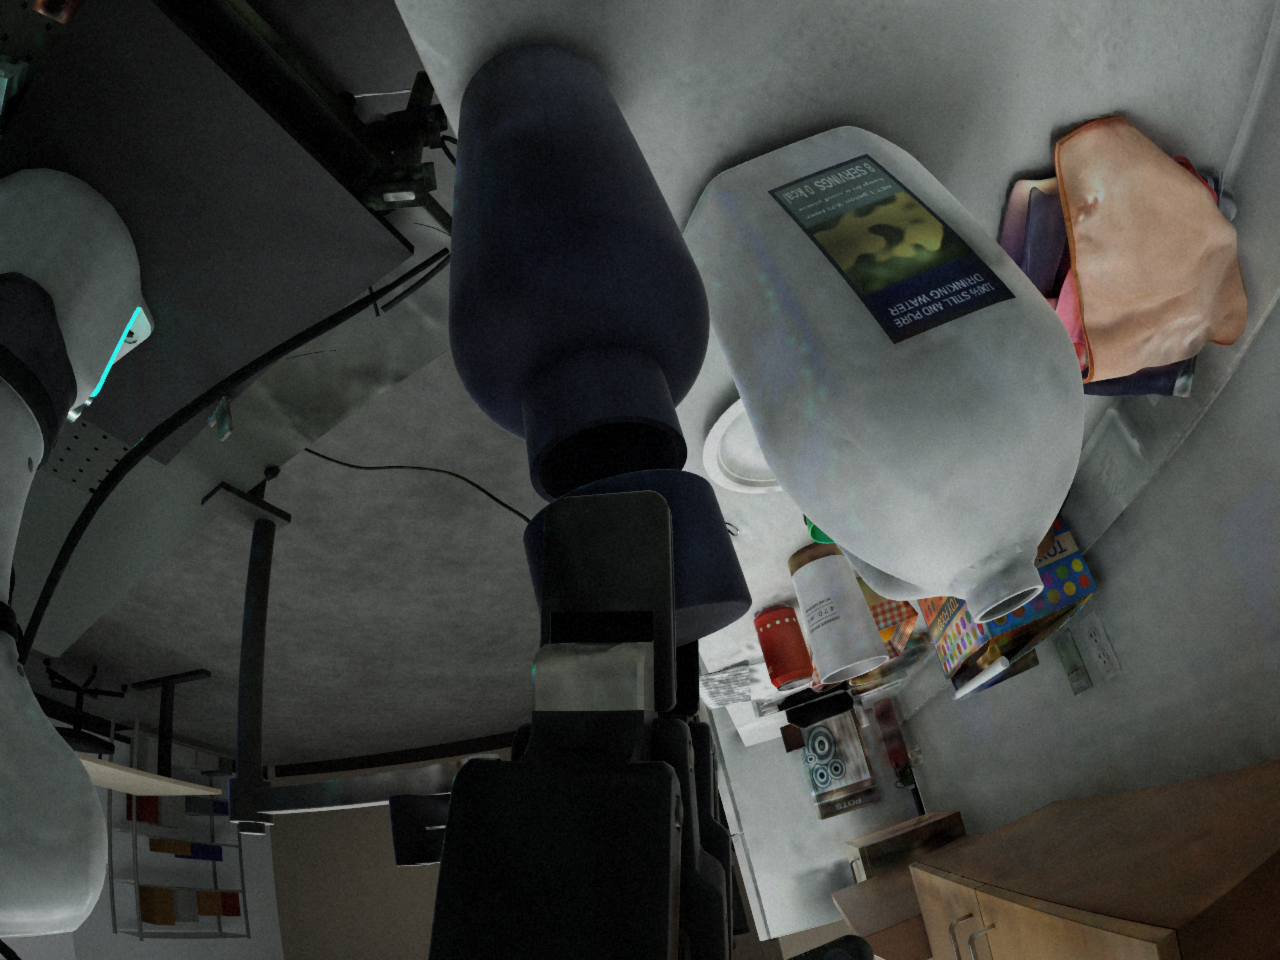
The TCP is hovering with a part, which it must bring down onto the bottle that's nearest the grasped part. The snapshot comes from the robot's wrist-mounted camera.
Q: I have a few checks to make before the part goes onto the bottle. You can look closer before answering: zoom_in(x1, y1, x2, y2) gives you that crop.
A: zoom_in(480, 340, 780, 640)
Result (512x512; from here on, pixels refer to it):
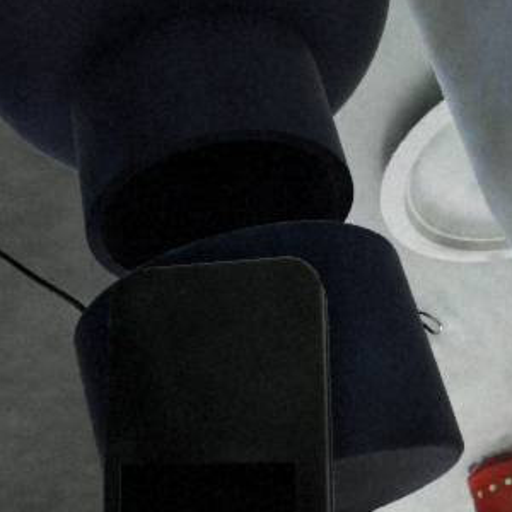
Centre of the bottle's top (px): (221, 219)
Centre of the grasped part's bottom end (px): (236, 302)
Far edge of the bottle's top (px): (236, 287)
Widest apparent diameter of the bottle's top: 272 px
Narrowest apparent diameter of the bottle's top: 156 px
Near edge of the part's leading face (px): (222, 229)
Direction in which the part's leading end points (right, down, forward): [-0.27, -0.87, 0.42]
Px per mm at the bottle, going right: 7.5
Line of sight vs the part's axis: 68°
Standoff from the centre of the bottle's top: 13.2 mm
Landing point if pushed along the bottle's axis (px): (218, 218)

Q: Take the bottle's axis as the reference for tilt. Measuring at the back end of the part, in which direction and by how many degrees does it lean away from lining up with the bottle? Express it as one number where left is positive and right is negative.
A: -3°

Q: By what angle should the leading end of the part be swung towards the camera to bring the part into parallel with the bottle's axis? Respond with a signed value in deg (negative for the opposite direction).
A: -8

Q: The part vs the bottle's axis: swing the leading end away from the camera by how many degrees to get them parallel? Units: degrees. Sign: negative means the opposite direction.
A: +8
